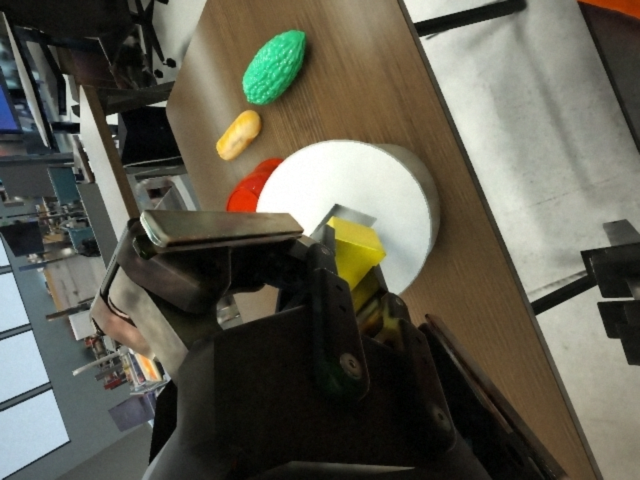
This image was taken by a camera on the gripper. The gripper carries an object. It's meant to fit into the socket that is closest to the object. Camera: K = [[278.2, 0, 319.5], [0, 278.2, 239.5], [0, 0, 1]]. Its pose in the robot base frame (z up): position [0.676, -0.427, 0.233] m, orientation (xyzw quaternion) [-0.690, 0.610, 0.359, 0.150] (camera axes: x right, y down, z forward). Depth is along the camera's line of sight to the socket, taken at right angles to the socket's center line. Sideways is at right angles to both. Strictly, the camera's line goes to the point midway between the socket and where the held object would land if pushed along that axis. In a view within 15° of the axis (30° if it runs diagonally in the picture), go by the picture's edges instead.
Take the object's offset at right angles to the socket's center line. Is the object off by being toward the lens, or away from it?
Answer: Away from the lens, 4 mm.
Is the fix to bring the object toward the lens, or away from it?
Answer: Toward the lens, 4 mm.
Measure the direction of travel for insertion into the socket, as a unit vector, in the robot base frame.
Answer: [-0.06, 0.52, -0.85]
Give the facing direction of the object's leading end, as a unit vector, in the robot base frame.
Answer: [0.06, 0.66, -0.75]
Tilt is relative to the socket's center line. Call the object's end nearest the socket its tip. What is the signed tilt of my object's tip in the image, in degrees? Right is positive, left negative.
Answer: -12°
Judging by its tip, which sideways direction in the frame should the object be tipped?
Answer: Right
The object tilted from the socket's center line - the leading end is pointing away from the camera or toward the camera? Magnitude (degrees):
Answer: 2 degrees toward
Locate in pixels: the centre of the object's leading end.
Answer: [334, 245]
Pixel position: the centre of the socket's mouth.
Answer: [338, 233]
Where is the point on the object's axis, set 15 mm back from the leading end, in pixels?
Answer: [335, 255]
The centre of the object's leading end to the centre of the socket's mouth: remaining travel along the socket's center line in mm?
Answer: Hard to tell from nearly end-on: about 3 to 24 mm. A look from the side would help.
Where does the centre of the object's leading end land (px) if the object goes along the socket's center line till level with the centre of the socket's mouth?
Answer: [337, 239]
